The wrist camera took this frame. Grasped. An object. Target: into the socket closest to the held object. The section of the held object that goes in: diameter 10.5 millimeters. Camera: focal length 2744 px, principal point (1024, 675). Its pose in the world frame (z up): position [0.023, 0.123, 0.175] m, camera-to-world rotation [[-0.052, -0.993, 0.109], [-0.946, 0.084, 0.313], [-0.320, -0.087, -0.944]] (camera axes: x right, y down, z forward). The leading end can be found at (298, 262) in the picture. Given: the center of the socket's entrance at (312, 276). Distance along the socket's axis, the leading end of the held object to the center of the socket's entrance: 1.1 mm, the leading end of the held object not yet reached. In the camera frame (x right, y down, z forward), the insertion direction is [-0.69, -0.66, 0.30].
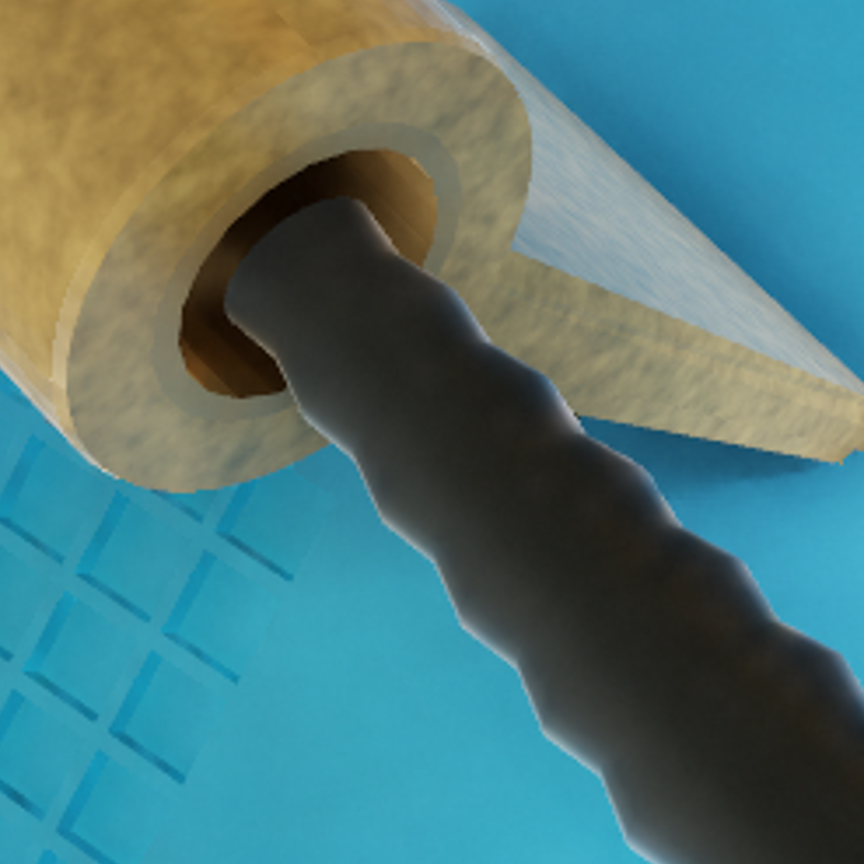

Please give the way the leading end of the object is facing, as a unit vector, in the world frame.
[0.77, 0.63, 0.10]

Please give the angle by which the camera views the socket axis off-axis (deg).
57 degrees

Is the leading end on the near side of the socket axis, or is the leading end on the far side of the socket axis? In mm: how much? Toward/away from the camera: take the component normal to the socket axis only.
Near side, 2.9 mm

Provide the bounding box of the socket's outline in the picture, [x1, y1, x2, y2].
[179, 148, 436, 398]

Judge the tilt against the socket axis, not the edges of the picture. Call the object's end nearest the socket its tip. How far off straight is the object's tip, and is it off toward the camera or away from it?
7°, toward the camera

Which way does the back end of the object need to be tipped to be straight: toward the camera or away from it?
The back end needs to be tipped toward the camera.

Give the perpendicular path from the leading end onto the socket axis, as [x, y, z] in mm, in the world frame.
[-0.5, 0.5, -2.8]

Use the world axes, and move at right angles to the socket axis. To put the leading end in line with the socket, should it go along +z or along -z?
-z

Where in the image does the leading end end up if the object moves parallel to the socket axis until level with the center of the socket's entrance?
(279, 243)

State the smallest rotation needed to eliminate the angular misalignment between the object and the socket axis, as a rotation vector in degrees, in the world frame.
[-4, 4, 4]
